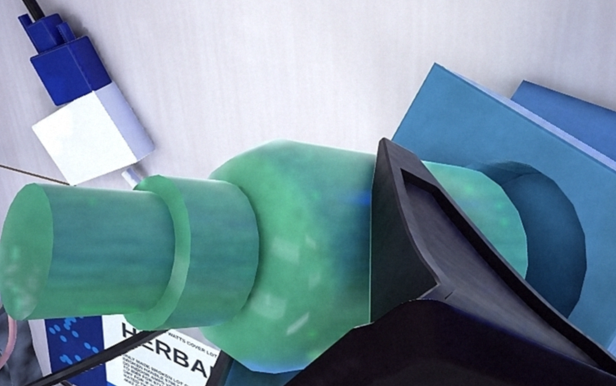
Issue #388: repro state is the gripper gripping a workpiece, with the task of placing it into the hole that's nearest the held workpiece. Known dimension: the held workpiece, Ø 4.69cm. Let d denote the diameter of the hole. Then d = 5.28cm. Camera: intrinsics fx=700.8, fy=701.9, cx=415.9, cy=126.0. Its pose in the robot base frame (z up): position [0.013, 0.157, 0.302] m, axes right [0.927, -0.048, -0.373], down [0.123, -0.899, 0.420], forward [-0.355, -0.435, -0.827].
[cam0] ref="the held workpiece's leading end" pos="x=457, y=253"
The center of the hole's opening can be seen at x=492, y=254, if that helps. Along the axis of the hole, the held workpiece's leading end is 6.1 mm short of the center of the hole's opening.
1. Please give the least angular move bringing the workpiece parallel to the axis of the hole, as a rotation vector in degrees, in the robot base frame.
[-2, 7, -5]

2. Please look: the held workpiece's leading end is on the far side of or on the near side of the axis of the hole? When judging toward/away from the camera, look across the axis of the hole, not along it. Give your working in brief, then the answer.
Leading end at x=457, y=253, hole at x=492, y=254
Gap along the axis ≈ 6.1 mm
Pushed straight in, it lands at x=468, y=254
Its miss has a component of 24.7 px to the far side
Scale that way ≈ 3.22 px/mm
Offset = 24.7 / 3.22 = 7.7 mm
Final answer: far side

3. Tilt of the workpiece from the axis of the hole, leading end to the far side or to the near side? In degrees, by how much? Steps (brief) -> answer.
If it were straight, the workpiece would be seen about 28° from end-on
It's seen about 37° from end-on
Its tail end leans 37 - 28 = 9° to the far side, so its leading end points to the near side
Final answer: 9° to the near side

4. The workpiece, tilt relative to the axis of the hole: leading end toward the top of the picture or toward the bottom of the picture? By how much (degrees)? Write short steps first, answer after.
Leading end at x=457, y=253
50 mm back along its center line: x=320, y=252
If it were straight, that would be at x=347, y=248
The difference has a component of 5.0 px toward the bottom of the picture
At about 4.66 px/mm, that's 5.0 / 4.66 = 1.1 mm
Its tail end leans asin(1.1 / 50) = 1° that way, so its leading end points toward the top of the picture
Final answer: 1° up

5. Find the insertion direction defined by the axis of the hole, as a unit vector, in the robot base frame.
[0.21, -0.54, -0.81]
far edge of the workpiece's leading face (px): x=395, y=250
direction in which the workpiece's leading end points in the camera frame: [0.65, 0.14, 0.74]
